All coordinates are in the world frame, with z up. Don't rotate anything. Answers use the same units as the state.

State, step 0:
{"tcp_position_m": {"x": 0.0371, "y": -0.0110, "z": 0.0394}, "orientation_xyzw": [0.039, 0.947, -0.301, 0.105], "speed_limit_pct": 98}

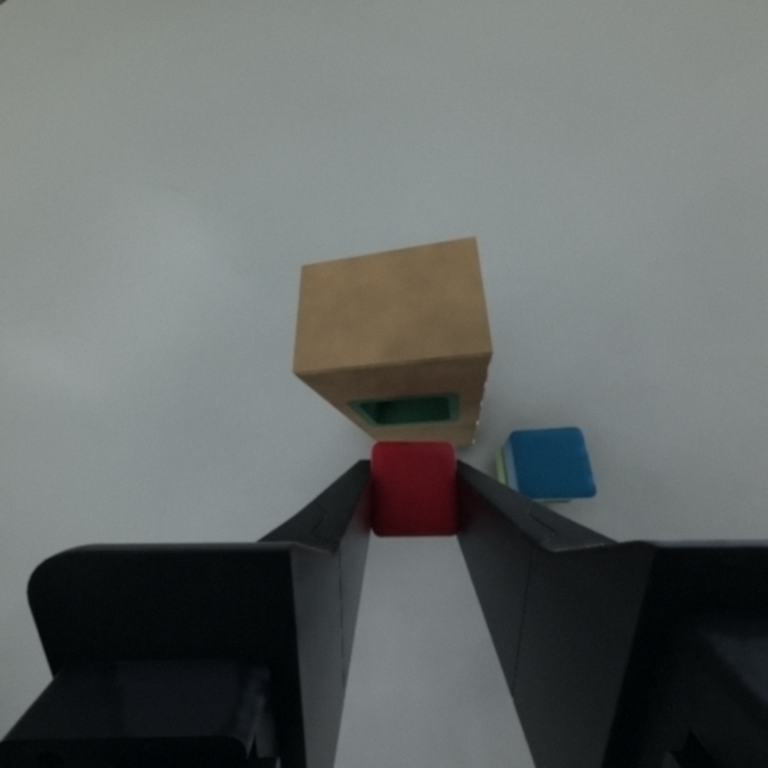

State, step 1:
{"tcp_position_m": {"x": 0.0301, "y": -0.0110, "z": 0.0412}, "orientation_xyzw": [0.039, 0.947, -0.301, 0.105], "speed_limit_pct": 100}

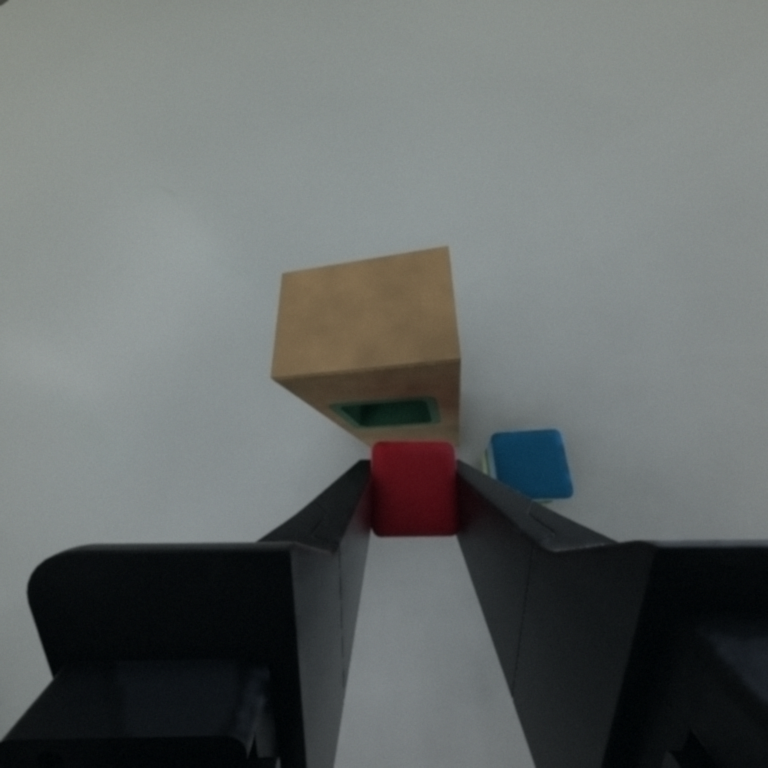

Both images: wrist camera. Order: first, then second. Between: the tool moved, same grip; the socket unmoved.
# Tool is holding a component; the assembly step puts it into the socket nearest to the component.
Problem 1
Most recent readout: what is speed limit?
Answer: 100%
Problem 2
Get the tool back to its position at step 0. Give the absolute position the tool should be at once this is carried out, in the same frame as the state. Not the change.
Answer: {"x": 0.0371, "y": -0.0110, "z": 0.0394}
